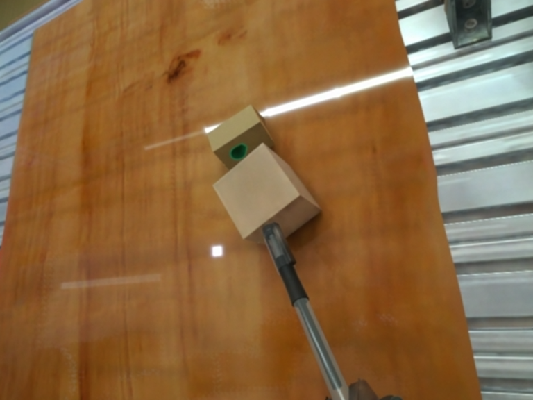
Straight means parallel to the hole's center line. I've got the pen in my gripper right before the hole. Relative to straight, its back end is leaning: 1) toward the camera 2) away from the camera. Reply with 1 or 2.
1
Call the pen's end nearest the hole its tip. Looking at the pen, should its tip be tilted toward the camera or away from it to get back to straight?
toward
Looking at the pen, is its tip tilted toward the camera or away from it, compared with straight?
away
